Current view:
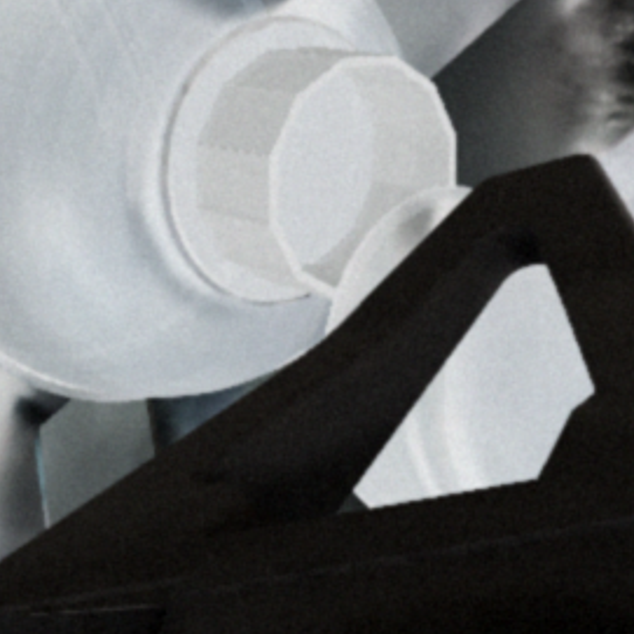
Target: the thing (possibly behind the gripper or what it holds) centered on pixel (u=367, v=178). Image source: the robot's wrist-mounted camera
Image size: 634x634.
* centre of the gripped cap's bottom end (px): (444, 354)
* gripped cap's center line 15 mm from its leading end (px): (537, 371)
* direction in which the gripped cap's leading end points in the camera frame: [-0.71, -0.03, 0.70]

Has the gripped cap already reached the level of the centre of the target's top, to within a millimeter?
no
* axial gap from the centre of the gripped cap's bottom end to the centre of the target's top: 30.1 mm
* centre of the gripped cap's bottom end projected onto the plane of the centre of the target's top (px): (297, 307)

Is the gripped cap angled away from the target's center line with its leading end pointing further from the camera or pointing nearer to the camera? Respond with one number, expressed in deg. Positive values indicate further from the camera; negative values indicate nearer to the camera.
-3

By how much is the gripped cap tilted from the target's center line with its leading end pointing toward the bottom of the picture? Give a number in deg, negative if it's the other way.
5

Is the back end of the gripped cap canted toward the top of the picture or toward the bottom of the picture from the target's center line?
up

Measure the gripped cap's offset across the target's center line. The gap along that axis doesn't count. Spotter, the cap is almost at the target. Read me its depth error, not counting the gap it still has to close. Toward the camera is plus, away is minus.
+6.8 mm

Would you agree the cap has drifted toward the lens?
Yes
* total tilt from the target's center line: 6°
